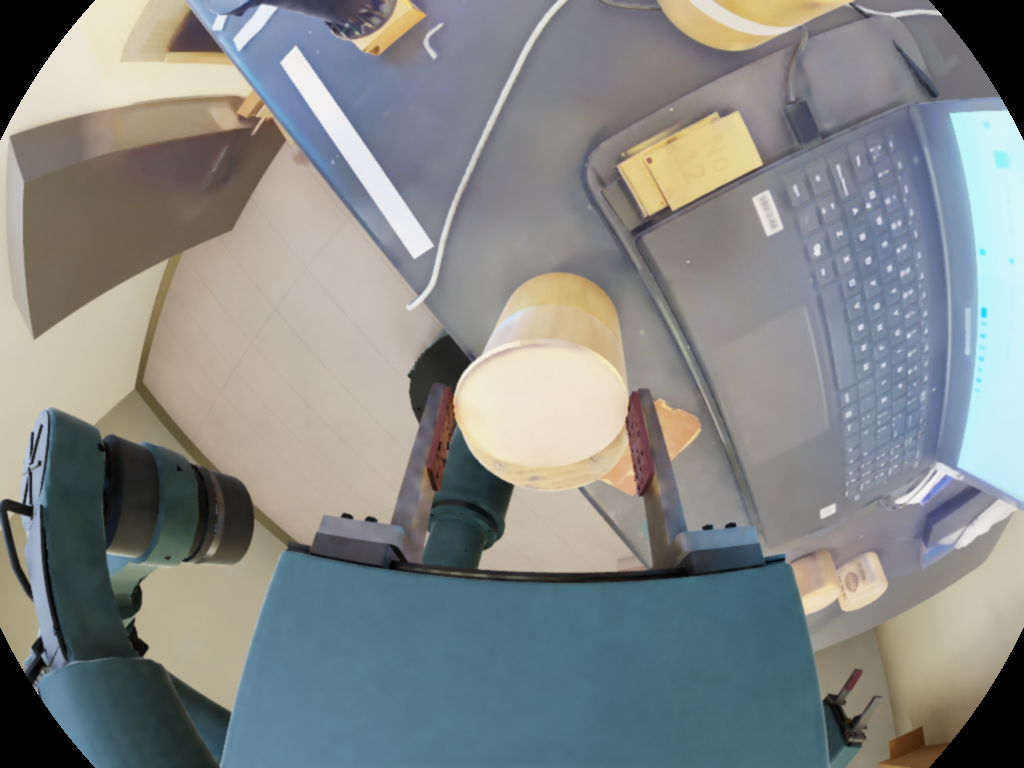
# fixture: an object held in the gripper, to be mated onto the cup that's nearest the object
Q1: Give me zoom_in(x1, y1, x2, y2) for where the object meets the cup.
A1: zoom_in(370, 160, 740, 530)
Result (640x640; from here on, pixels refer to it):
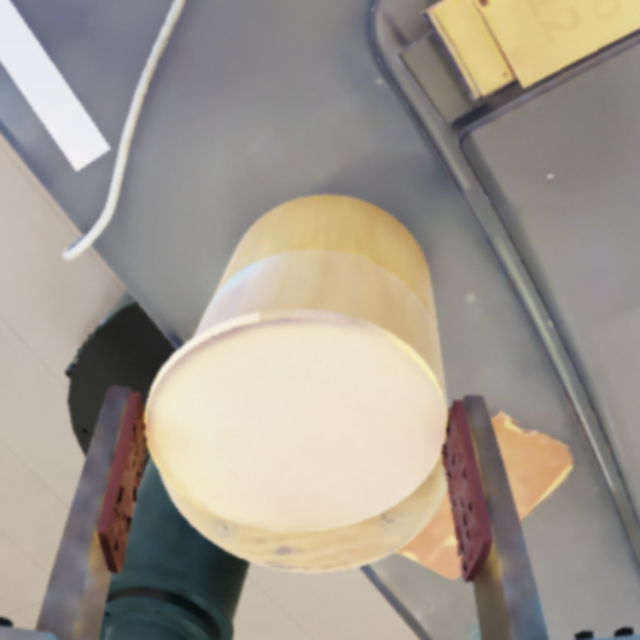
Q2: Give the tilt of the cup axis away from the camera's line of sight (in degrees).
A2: 42.3°
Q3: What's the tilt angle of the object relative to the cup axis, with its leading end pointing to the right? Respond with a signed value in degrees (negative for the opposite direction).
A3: -7.4
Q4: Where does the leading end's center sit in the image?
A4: (295, 432)
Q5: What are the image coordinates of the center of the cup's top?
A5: (297, 485)
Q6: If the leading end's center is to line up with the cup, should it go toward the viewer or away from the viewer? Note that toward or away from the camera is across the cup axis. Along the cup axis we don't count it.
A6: away
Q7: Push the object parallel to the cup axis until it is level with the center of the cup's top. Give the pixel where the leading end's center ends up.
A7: (299, 411)
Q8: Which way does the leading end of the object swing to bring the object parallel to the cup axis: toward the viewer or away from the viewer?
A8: away
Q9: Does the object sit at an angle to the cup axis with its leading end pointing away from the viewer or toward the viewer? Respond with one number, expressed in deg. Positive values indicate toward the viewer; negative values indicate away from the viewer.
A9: +6.4
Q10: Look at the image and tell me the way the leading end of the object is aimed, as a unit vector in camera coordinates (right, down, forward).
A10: [0.05, -0.65, 0.75]
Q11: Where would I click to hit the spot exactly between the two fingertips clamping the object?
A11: (296, 419)
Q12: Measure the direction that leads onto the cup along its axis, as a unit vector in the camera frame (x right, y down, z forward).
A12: [0.17, -0.55, 0.82]
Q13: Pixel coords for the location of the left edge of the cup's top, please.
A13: (166, 461)
